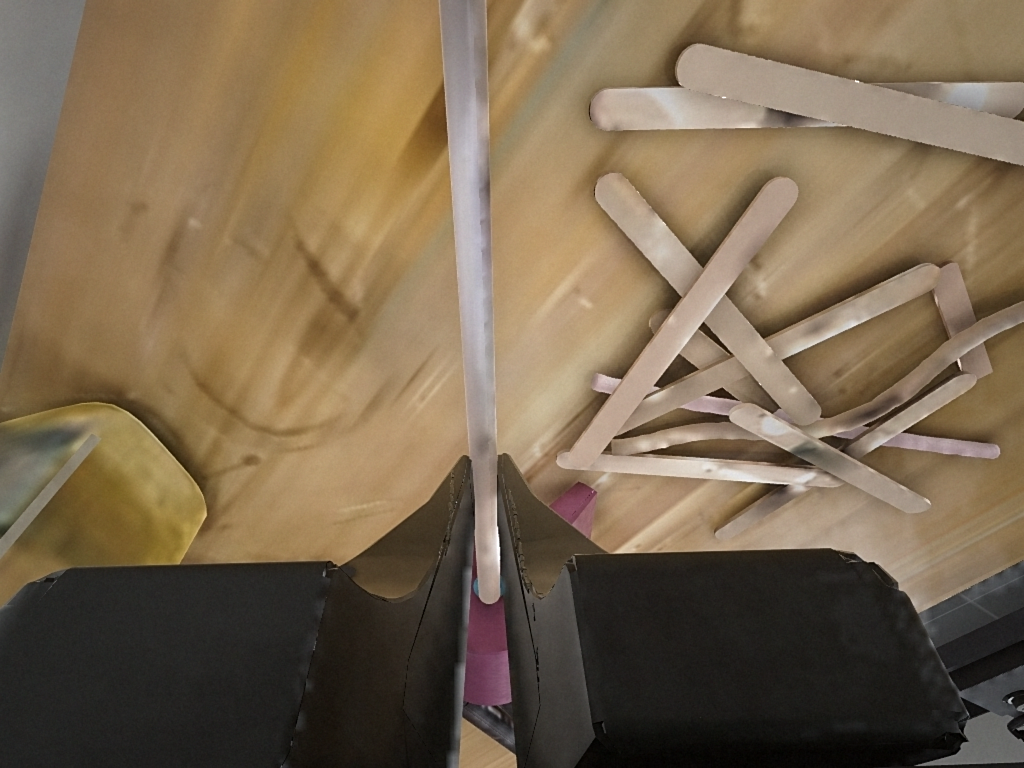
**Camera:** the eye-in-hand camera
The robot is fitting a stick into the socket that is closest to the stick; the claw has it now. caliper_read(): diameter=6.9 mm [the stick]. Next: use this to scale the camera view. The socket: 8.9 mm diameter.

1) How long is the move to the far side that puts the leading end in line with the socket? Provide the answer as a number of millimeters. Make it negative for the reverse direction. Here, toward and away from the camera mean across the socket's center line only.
5.1
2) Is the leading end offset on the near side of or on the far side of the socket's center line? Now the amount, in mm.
5.1 mm to the near side
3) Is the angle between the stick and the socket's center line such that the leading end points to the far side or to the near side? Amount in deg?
2° to the far side
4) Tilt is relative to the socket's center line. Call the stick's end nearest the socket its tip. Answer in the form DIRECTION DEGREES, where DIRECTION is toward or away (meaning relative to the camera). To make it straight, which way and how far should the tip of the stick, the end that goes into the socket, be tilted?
toward 2
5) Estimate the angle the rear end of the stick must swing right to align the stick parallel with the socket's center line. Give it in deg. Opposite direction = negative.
1
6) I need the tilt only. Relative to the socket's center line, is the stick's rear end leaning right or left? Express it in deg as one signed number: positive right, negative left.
-1
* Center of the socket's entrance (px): [489, 585]
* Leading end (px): [489, 594]
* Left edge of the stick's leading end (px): [478, 595]
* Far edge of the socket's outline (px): [489, 574]
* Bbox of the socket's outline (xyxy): [476, 574, 503, 597]
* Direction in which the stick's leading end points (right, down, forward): [0.00, 0.78, 0.62]
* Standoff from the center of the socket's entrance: 2.9 mm
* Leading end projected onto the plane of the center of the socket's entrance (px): [489, 599]
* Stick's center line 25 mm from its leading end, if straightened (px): [488, 546]
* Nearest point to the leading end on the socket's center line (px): [489, 580]
